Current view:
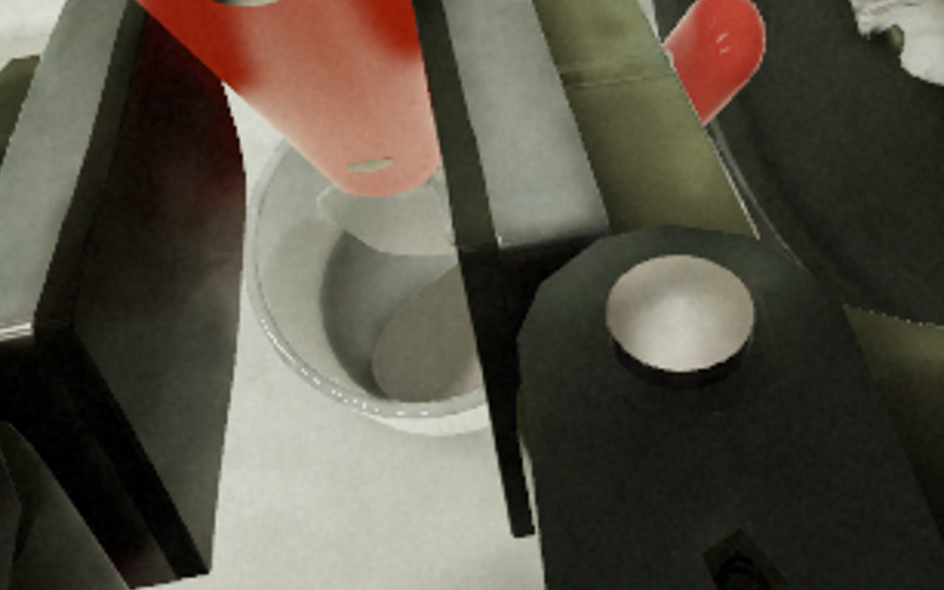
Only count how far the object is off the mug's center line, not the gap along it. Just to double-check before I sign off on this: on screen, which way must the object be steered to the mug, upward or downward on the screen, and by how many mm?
Upward, 4 mm
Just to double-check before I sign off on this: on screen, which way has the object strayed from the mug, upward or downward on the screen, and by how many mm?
Downward, 4 mm
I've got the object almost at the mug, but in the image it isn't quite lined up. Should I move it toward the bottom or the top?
top
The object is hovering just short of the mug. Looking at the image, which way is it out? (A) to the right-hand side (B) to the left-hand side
A
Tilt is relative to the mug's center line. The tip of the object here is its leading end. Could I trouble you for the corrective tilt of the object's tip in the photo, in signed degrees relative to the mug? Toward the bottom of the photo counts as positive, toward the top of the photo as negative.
+6°
